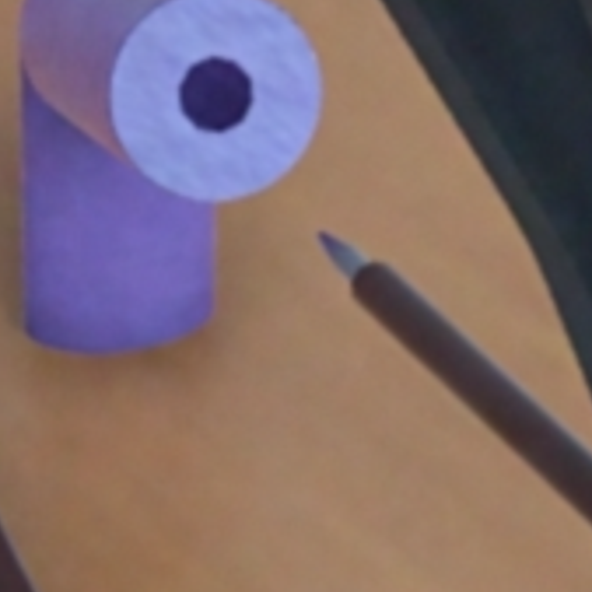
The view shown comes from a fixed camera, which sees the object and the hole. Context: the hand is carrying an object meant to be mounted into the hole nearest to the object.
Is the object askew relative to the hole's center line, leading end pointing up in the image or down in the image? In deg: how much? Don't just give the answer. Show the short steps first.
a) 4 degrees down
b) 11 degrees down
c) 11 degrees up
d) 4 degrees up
Leading end at (319, 233)
50 mm back along its center line: (565, 464)
If it were straight, that would be at (474, 343)
The difference has a component of 130.1 px down in the image
At about 14.08 px/mm, that's 130.1 / 14.08 = 9.2 mm
Its tail end leans asin(9.2 / 50) = 11° that way, so its leading end points up in the image
Answer: c
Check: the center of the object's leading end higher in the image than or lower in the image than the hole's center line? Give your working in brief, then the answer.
Leading end at (319, 233), hole at (216, 94)
Gap along the axis ≈ 17.6 mm
Pushed straight in, it lands at (272, 200)
Its miss has a component of 107.9 px down in the image
Scale that way ≈ 12.43 px/mm
Offset = 107.9 / 12.43 = 8.7 mm
Answer: lower
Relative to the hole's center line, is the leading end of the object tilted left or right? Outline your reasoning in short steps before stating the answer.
Leading end at (319, 233)
50 mm back along its center line: (565, 464)
If it were straight, that would be at (474, 343)
The difference has a component of 94.3 px right
At about 13.94 px/mm, that's 94.3 / 13.94 = 6.8 mm
Its tail end leans asin(6.8 / 50) = 8° that way, so its leading end points left
Answer: left
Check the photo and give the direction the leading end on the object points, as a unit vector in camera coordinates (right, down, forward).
[-0.42, -0.33, 0.84]
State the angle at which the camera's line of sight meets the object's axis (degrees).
28 degrees
